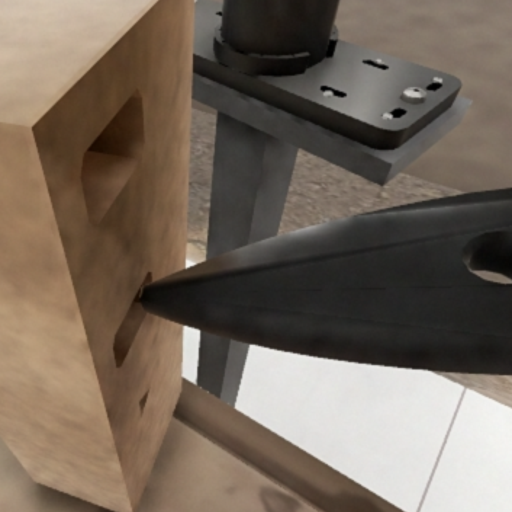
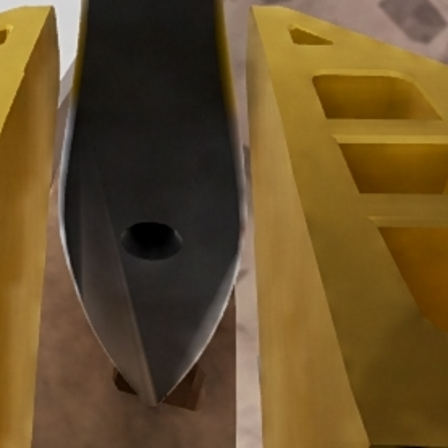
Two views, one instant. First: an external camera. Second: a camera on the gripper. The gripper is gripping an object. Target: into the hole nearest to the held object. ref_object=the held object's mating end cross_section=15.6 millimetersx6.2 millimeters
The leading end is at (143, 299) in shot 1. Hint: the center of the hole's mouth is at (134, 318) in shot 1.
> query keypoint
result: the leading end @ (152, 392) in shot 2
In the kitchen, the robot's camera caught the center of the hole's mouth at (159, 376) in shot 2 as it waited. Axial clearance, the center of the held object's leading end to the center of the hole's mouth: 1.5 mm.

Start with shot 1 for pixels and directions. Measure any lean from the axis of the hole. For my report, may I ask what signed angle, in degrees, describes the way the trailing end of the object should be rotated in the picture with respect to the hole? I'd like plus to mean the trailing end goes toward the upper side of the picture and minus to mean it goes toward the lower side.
-16°

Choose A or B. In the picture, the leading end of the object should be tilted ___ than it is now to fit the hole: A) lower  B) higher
B

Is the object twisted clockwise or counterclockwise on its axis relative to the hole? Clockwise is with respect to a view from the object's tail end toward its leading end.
counterclockwise

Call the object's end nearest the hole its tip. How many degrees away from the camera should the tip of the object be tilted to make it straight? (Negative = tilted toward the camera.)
-3°

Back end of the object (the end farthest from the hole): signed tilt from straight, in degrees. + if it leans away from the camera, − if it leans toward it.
-3°

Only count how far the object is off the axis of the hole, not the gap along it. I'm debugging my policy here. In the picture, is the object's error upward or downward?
Upward

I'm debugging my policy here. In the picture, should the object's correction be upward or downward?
Downward

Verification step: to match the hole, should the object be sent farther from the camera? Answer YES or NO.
YES
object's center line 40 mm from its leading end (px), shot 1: (396, 282)
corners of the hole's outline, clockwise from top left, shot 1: (151, 265), (153, 300), (117, 373), (111, 341)
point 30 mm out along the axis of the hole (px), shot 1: (299, 361)
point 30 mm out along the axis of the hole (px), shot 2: (194, 260)
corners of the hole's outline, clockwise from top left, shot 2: (118, 341), (206, 366), (204, 414), (110, 388)
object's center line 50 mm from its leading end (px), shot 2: (152, 227)
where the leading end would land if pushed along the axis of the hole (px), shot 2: (151, 398)
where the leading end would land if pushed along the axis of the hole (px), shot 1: (135, 297)
